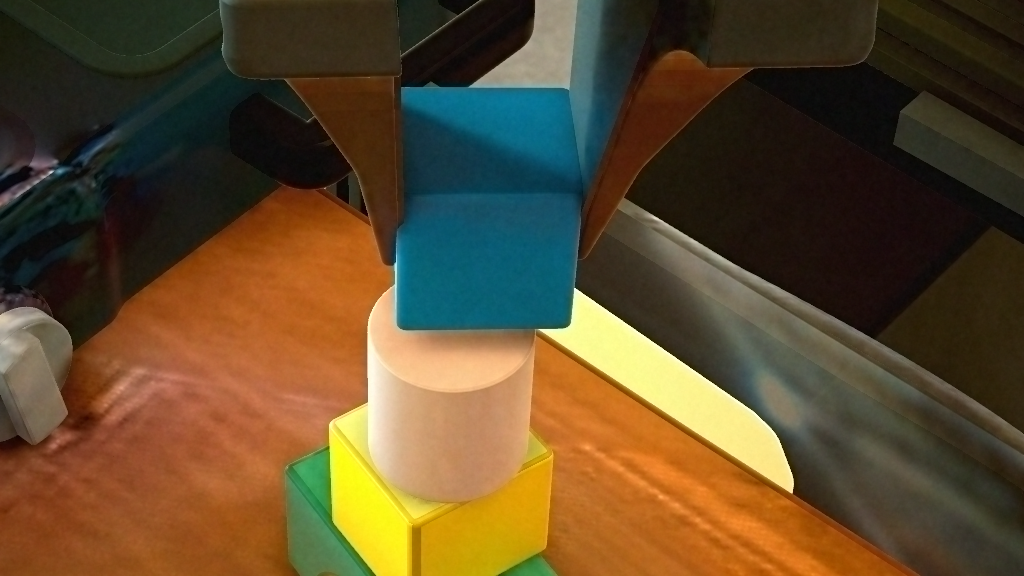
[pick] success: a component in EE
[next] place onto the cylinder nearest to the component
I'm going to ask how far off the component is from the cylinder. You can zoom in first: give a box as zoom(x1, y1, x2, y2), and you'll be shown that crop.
zoom(320, 130, 680, 490)
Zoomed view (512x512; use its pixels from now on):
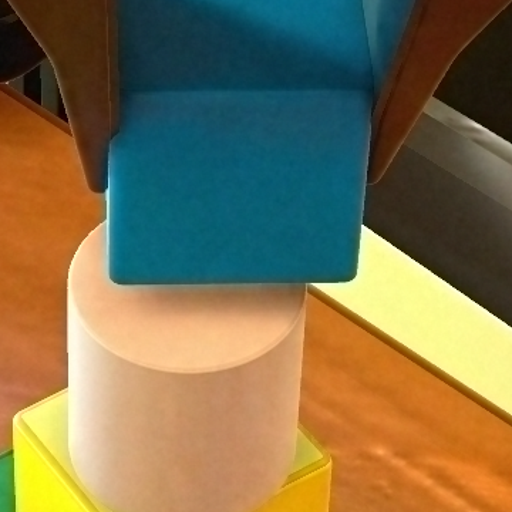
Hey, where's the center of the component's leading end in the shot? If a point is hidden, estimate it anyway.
(227, 204)
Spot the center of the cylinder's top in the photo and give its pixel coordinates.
(187, 281)
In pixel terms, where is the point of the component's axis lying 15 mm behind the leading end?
(231, 107)
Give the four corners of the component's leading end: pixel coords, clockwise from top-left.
(103, 128), (339, 126), (358, 284), (108, 287)
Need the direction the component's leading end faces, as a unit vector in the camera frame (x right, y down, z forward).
[-0.04, 0.75, 0.65]
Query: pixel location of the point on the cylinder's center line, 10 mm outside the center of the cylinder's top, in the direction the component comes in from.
(189, 222)
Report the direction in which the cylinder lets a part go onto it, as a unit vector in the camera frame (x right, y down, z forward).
[-0.04, 0.70, 0.72]
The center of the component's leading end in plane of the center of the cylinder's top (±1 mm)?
No
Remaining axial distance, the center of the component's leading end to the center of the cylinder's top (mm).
5 mm
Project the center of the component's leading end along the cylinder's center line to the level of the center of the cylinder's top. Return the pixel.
(226, 236)
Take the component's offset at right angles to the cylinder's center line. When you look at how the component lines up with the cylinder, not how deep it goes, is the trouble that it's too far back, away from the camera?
Yes
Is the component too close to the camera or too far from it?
Too far
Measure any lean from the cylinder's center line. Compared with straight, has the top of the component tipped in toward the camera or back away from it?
It has tipped 5.0 degrees back away from the camera.
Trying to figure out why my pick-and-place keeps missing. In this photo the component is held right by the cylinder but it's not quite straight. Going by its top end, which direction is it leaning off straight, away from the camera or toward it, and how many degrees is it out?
Away from the camera, 5.0°
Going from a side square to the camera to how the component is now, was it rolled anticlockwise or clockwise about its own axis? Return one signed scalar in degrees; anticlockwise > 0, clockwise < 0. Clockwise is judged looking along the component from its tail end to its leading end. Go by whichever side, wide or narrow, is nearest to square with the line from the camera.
+4.5
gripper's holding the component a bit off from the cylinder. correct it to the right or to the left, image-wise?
to the left
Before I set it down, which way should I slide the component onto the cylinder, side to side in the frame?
Left
